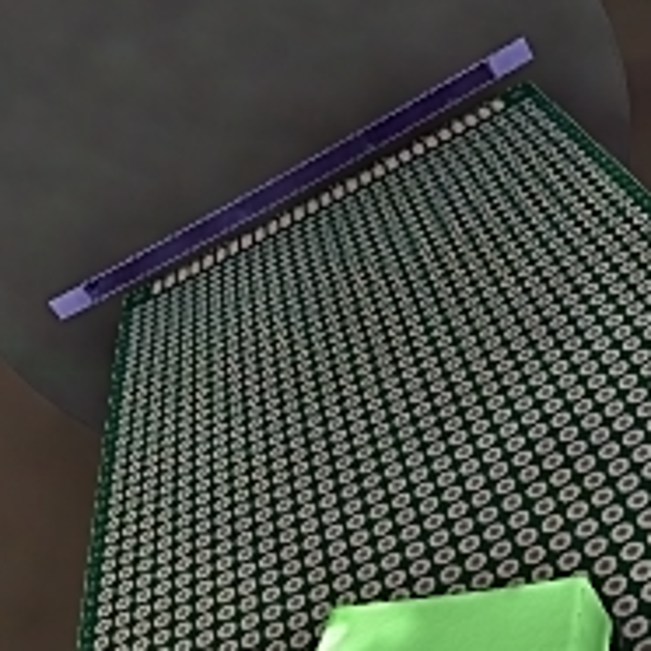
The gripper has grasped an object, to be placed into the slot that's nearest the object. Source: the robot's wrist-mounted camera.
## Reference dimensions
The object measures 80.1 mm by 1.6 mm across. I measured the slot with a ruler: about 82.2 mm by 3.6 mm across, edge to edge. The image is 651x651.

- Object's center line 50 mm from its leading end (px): (369, 343)
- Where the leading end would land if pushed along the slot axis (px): (324, 192)
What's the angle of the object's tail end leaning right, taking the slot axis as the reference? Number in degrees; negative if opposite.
1
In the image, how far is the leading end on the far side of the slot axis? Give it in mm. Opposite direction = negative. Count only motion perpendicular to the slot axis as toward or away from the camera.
3
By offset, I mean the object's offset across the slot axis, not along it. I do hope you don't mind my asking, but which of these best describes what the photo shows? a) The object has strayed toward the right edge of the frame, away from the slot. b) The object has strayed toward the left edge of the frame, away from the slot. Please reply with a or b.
a
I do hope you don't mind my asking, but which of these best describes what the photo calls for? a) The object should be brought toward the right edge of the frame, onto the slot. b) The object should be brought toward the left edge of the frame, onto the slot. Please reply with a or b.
b
